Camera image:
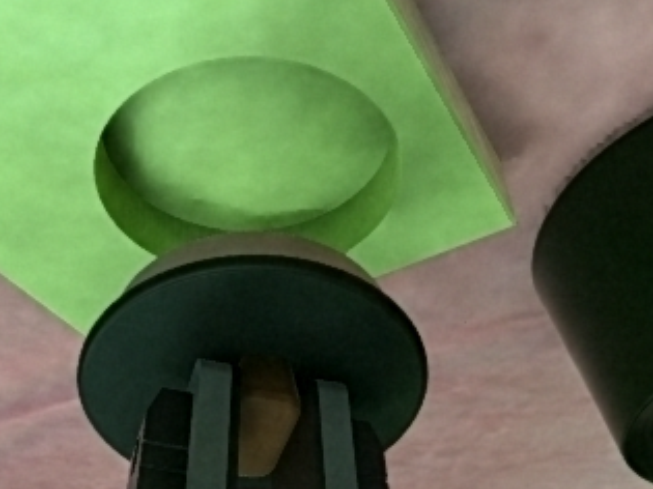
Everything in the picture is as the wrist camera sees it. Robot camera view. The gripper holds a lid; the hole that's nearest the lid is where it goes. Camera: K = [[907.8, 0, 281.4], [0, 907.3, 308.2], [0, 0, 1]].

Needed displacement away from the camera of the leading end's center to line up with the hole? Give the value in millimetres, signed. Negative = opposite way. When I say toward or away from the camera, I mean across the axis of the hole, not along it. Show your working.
Leading end at (253, 337), hole at (249, 181)
Gap along the axis ≈ 35.1 mm
Pushed straight in, it lands at (249, 198)
Its miss has a component of 16.8 px away from the camera
Scale that way ≈ 3.44 px/mm
Offset = 16.8 / 3.44 = 4.9 mm
Answer: -4.9
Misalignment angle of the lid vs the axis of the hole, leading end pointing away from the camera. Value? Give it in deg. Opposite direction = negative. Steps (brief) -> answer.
Leading end at (253, 337)
20 mm back along its center line: (254, 423)
If it were straight, that would be at (255, 433)
The difference has a component of 9.2 px towards the camera
At about 2.92 px/mm, that's 9.2 / 2.92 = 3.2 mm
Its tail end leans asin(3.2 / 20) = 9° that way, so its leading end points away from the camera
Answer: 9
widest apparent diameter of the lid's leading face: 281 px
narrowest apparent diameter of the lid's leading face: 196 px
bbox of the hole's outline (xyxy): [95, 56, 401, 277]
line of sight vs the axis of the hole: 45 degrees
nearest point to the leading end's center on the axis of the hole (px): (252, 321)
